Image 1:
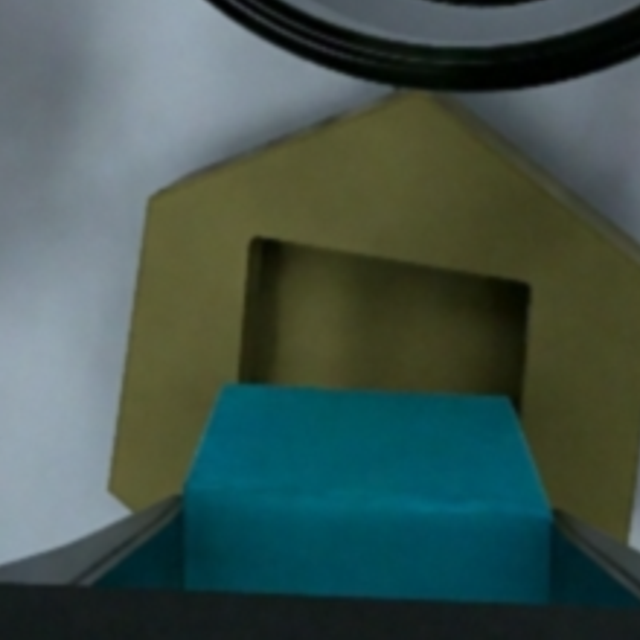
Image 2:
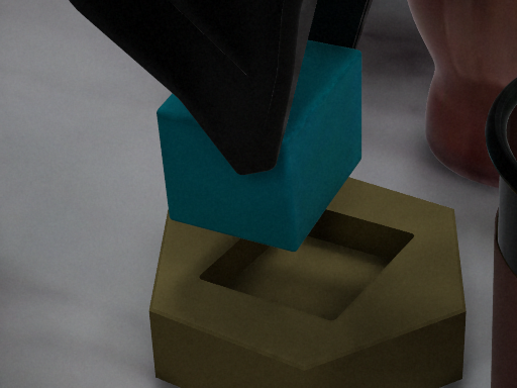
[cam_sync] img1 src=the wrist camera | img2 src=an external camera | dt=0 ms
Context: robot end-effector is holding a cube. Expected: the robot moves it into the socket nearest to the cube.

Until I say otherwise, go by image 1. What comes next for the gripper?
Tilt the cube's rear end 8 degrees left and 4 degrees away from the camera, pivoting on its leading end. Roll it 4 degrees clockwise, as seen from its rear end. Shift the cube 3.7 mm left and 11.8 mm toward the camera. Then slide it straight in.
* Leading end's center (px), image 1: (364, 521)
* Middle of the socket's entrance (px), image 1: (378, 390)
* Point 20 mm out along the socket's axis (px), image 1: (363, 438)
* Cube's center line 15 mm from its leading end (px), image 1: (367, 570)
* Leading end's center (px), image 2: (267, 190)
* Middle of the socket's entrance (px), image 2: (308, 255)
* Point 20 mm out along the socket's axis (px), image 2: (307, 198)
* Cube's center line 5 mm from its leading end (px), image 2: (265, 176)
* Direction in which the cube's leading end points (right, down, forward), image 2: [0.08, 0.75, 0.66]
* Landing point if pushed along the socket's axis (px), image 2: (269, 247)
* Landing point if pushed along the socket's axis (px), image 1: (379, 465)

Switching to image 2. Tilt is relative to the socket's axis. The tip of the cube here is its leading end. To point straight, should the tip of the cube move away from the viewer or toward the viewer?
toward
